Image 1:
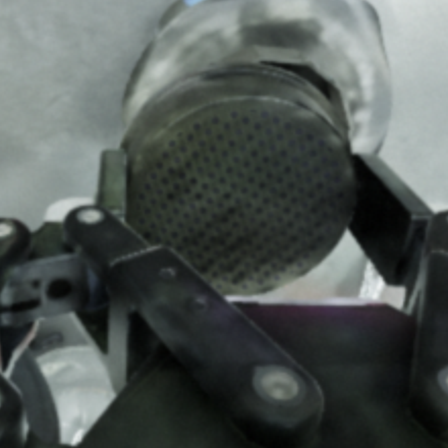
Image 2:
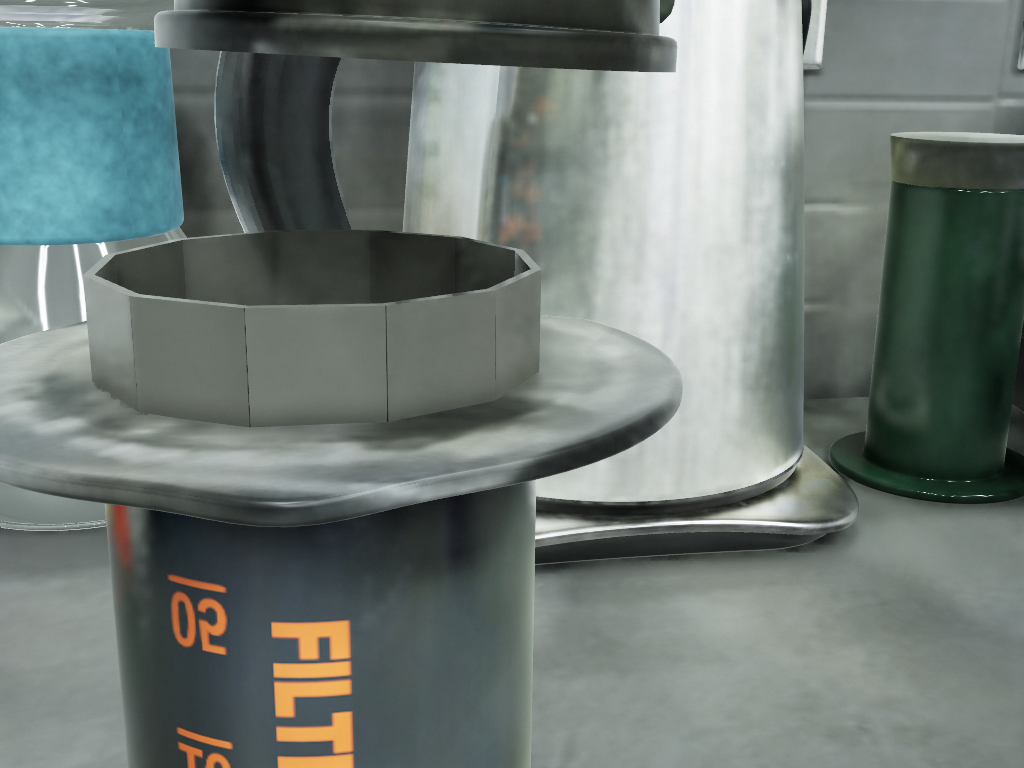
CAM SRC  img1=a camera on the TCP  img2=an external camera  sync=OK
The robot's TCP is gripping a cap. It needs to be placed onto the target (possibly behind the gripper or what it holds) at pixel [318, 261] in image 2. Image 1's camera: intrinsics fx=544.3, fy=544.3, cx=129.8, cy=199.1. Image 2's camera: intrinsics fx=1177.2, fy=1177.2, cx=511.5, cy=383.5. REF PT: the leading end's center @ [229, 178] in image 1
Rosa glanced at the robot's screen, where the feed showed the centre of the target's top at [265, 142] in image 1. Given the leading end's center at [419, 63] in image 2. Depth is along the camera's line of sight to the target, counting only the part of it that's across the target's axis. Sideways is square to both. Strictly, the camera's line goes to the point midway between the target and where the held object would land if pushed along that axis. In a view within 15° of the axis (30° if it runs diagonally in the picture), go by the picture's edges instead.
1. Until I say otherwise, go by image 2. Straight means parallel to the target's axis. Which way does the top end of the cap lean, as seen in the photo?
Right

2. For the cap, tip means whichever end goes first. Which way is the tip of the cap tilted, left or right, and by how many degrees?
Left, 2 degrees

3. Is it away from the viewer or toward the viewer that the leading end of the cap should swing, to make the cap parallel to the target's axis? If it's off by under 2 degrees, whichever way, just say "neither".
neither

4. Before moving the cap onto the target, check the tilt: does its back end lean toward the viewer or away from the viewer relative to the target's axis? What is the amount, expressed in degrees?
1 degree away

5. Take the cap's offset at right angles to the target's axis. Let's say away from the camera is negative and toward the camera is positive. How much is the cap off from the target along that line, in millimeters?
-10.8 mm

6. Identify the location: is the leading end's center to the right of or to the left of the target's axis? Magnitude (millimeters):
15.1 mm right

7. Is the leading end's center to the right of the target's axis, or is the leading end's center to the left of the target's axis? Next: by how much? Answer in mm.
15.1 mm right
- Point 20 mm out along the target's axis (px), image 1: [280, 167]
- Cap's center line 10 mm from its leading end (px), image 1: [235, 193]
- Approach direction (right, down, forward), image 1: [-0.04, -0.50, 0.86]
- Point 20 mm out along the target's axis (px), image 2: [314, 117]
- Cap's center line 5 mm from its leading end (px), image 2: [420, 27]
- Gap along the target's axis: 27.3 mm
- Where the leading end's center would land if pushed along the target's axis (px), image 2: [421, 248]
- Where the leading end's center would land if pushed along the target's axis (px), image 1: [214, 142]

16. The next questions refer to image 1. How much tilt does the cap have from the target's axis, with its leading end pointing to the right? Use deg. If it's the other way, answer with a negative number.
1

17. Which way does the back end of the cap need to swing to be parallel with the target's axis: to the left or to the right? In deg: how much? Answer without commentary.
1 degree right

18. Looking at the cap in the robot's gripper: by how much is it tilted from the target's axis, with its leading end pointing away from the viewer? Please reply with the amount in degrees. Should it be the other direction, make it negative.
1

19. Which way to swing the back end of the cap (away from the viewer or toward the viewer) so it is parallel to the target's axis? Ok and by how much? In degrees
1 degree away
